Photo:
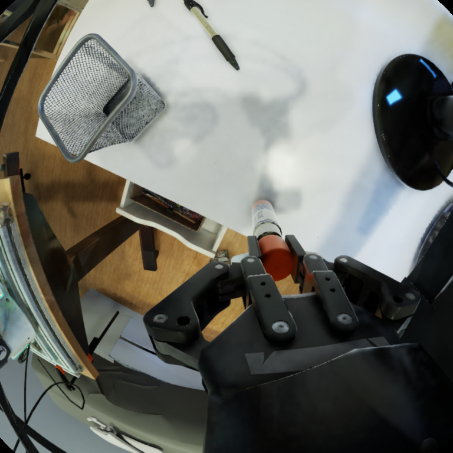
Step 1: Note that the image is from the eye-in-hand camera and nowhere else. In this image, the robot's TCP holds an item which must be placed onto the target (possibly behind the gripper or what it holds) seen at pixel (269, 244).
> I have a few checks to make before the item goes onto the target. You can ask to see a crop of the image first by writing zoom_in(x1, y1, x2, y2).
zoom_in(220, 200, 320, 300)
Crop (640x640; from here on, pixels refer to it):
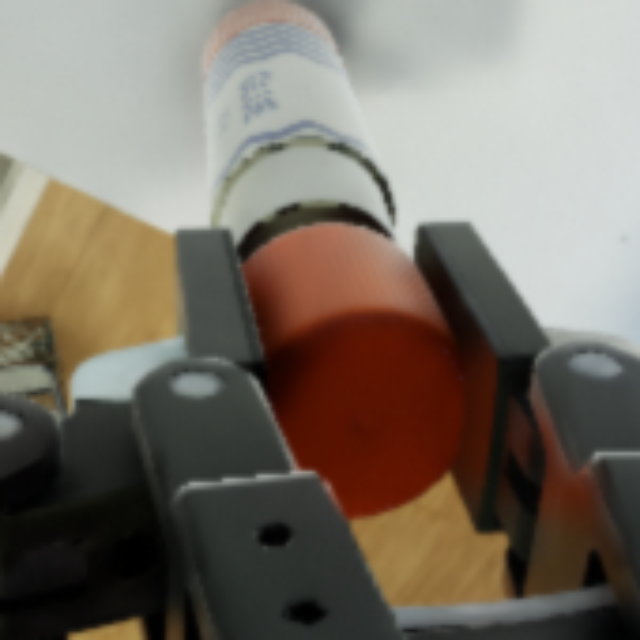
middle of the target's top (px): [316, 283]
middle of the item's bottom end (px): [324, 323]
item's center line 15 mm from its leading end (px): [345, 381]
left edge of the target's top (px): [226, 302]
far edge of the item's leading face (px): [341, 414]
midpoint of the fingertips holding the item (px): [321, 302]
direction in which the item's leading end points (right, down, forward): [0.02, -0.34, 0.94]
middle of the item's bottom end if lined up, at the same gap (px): [321, 312]
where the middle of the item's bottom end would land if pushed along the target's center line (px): [318, 294]

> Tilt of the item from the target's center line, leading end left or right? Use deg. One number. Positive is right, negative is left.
-4

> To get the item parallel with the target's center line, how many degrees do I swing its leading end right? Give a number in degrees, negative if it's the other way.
+4

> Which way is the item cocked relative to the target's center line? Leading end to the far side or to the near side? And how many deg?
0°

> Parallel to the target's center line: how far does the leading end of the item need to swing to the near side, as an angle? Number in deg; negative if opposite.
0

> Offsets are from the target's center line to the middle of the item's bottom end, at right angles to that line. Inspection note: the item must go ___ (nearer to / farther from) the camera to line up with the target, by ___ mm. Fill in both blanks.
Nearer to, 1.5 mm

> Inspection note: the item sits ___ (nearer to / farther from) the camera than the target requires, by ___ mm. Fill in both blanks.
Farther from, 1.5 mm
